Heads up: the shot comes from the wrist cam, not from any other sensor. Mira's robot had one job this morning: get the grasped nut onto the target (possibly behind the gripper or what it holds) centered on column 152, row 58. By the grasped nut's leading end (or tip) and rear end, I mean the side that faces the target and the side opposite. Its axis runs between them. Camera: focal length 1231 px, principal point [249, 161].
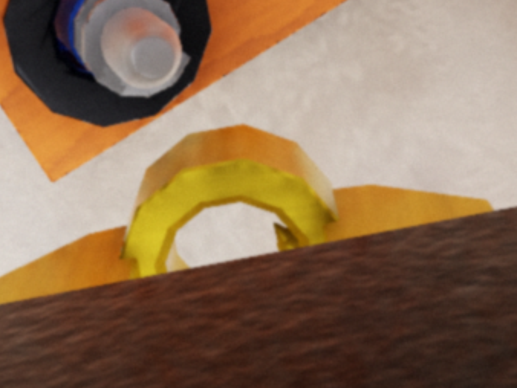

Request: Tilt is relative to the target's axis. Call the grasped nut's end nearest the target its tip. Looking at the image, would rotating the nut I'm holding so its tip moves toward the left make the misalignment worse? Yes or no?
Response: No
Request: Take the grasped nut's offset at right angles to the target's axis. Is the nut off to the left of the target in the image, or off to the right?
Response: It's off to the right.
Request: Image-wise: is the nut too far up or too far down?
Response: Too far down
